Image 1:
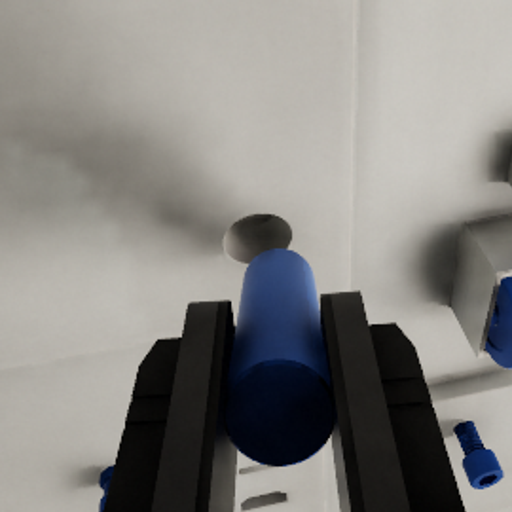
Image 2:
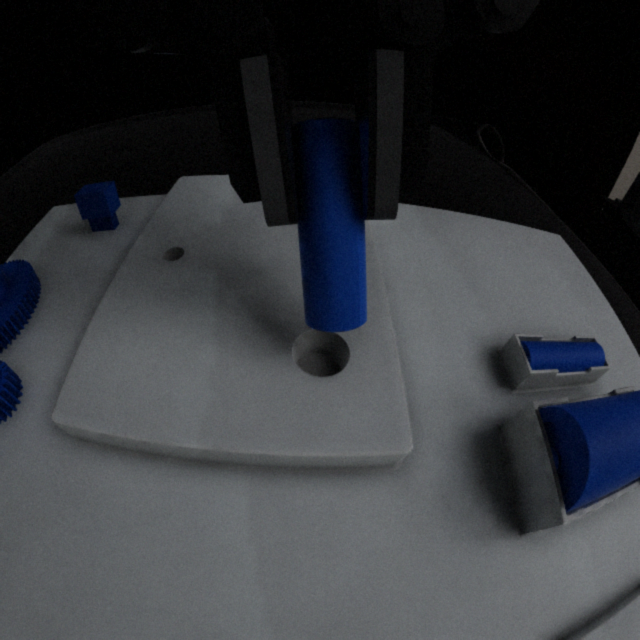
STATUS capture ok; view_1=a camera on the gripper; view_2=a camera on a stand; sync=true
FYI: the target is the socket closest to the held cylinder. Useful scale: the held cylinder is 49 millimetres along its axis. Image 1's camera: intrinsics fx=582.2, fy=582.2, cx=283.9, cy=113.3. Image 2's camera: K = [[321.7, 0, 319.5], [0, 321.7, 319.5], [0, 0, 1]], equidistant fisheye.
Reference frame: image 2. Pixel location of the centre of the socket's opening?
[321, 351]
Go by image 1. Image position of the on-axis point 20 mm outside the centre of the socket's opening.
[271, 306]
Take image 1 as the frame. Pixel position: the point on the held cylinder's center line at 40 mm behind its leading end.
[279, 379]
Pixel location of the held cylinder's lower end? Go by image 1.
[279, 282]
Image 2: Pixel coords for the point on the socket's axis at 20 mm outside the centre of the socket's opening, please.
[328, 305]
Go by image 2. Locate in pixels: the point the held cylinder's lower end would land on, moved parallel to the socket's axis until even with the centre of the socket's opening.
[330, 351]
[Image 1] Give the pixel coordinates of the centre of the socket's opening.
[258, 239]
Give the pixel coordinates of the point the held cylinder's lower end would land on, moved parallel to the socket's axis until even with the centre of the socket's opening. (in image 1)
[268, 237]
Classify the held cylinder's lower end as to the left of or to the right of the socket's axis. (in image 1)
Right
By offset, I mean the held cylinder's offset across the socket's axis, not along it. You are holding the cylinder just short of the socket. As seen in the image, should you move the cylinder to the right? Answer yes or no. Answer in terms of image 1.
No
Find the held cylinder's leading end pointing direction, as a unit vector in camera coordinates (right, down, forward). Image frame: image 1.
[-0.01, -0.09, 1.00]
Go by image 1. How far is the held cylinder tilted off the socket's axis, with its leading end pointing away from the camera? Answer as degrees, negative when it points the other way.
+29
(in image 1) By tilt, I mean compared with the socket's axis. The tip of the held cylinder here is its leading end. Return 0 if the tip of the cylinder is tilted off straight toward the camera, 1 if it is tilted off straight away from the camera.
1
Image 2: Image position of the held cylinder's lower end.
[336, 320]
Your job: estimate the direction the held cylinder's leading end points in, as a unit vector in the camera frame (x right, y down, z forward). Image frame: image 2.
[0.06, 0.93, 0.36]
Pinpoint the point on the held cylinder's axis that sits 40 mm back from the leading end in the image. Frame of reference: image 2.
[327, 162]
